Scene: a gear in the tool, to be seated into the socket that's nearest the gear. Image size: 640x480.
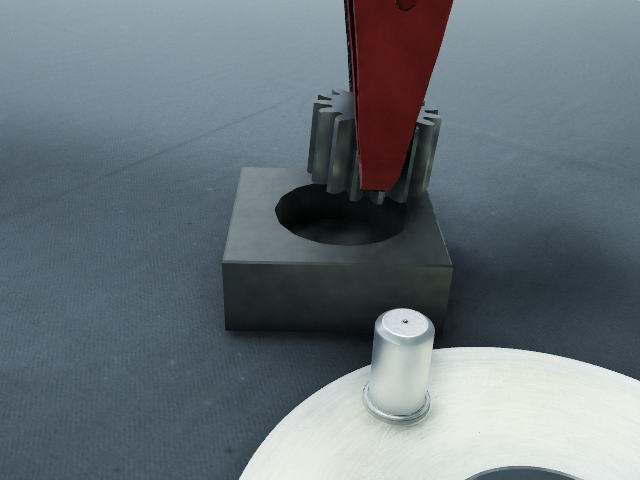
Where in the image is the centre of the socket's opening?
[342, 210]
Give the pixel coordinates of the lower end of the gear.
[367, 177]
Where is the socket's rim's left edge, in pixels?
[275, 206]
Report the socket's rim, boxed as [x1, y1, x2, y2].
[275, 181, 409, 245]
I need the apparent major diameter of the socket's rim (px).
134
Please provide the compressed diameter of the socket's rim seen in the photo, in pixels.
64
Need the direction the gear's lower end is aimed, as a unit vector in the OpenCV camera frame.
[-0.10, 0.86, 0.50]
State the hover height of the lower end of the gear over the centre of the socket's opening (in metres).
0.005
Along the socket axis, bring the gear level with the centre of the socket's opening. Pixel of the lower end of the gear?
[366, 191]
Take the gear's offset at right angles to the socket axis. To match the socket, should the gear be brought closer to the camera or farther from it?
Closer
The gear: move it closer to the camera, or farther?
Closer
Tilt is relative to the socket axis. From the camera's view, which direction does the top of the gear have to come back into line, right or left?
Left
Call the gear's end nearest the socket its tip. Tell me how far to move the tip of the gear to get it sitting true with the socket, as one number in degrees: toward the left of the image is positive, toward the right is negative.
-4°
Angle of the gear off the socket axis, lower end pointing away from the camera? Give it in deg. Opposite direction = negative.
-1
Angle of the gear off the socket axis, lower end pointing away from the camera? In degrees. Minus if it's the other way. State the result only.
-1
